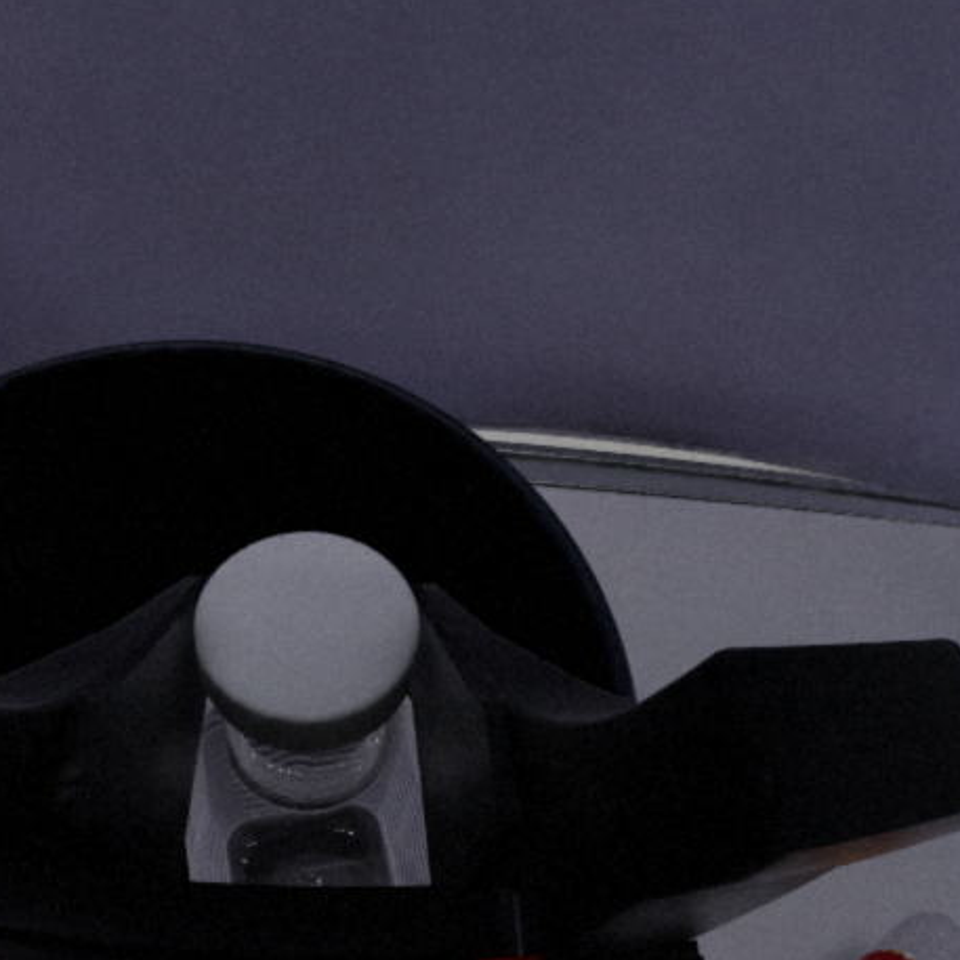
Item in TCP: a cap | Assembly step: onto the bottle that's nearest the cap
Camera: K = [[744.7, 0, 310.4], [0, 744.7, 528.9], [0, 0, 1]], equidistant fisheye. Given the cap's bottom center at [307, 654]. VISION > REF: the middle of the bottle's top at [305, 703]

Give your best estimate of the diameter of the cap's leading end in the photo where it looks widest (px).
215
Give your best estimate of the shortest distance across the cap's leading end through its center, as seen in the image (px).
184
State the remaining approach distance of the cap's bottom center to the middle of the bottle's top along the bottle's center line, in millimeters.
32.1 mm
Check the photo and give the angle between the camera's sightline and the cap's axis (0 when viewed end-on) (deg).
31
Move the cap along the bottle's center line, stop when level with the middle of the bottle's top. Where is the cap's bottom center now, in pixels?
[309, 723]
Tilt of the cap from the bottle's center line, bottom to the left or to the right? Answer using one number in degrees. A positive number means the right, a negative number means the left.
0
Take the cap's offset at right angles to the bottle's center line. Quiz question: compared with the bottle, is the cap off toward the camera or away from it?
Toward it
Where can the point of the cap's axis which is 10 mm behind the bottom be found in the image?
[306, 624]
